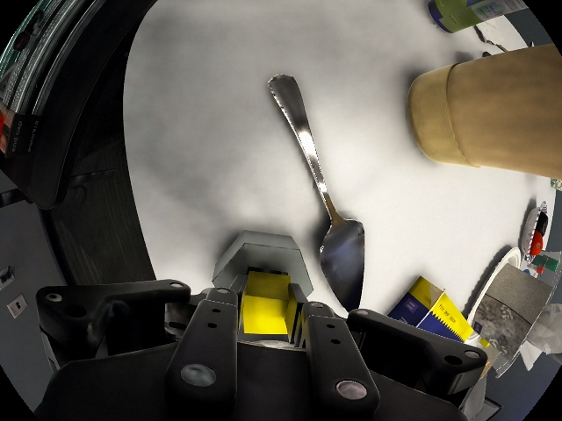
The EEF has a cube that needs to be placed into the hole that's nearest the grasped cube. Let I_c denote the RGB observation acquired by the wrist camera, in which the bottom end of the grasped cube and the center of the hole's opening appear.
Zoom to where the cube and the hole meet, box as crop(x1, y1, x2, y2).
crop(210, 240, 320, 350)
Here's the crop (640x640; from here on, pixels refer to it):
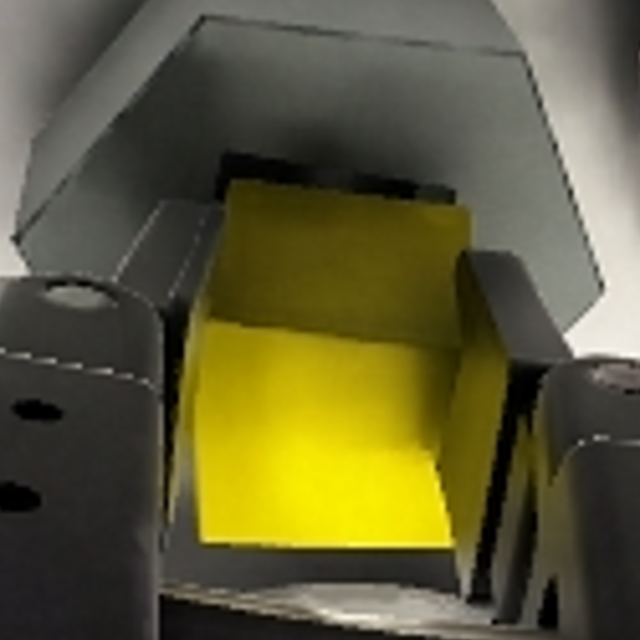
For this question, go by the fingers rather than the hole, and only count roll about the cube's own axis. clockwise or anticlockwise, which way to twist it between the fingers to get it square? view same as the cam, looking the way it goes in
clockwise
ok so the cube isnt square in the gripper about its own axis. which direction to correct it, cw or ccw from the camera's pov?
cw
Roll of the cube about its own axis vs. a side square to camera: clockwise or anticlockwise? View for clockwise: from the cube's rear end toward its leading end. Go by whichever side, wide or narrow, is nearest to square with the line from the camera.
anticlockwise
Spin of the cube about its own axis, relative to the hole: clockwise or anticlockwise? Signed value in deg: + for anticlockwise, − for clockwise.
9
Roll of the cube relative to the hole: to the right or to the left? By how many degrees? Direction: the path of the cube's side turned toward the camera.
left, 9°
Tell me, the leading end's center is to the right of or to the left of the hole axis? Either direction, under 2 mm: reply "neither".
right
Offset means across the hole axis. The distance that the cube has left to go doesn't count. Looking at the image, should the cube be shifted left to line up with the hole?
Yes
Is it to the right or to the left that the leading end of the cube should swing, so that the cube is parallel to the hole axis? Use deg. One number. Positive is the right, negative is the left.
-12
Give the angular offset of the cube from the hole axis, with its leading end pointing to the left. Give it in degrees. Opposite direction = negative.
-12
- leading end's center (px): (349, 296)
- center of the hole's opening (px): (321, 277)
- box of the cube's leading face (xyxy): [232, 177, 470, 391]
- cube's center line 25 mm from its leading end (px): (329, 427)
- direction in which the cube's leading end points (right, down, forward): [0.04, -0.22, 0.97]
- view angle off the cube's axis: 34°
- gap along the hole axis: 3.7 mm
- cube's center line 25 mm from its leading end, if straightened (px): (381, 428)
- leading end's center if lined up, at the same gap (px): (324, 294)
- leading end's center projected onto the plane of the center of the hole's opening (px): (345, 279)
